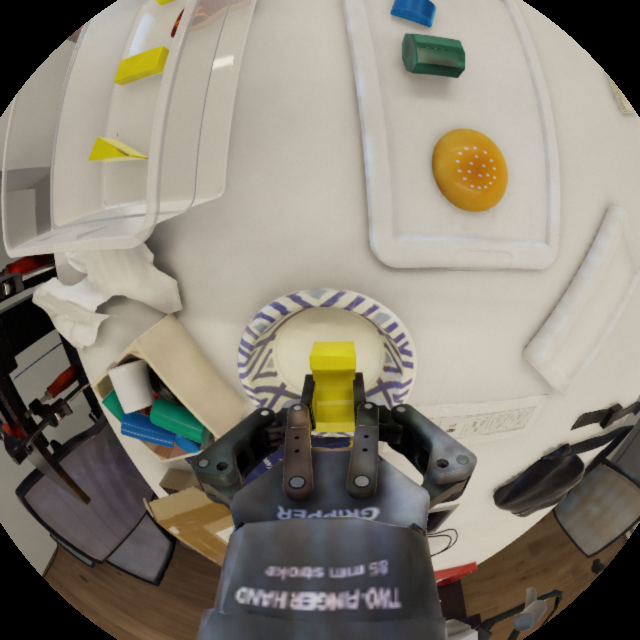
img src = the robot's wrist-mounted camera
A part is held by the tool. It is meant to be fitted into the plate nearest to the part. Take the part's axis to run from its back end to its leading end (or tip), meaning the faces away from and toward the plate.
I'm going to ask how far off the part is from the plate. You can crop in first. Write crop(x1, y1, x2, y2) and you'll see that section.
crop(130, 160, 480, 510)
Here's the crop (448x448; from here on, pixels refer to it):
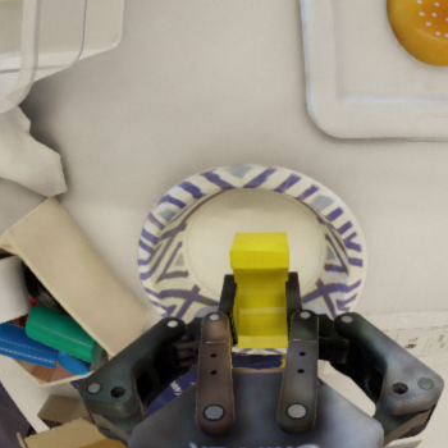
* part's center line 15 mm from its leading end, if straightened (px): [262, 295]

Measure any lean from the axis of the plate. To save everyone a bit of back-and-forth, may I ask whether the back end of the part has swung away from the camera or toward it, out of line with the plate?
Toward

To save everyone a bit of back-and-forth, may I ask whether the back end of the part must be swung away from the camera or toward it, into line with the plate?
Away

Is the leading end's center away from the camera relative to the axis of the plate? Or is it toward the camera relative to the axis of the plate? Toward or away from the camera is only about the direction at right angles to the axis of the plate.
toward
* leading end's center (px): [262, 279]

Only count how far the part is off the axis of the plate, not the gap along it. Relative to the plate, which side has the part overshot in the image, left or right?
Right

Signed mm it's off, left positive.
-7.2 mm
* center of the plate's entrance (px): [250, 282]
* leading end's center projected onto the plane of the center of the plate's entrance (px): [262, 269]
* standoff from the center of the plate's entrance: 10.5 mm

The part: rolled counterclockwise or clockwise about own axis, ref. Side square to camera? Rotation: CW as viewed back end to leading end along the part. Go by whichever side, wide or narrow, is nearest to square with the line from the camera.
counterclockwise
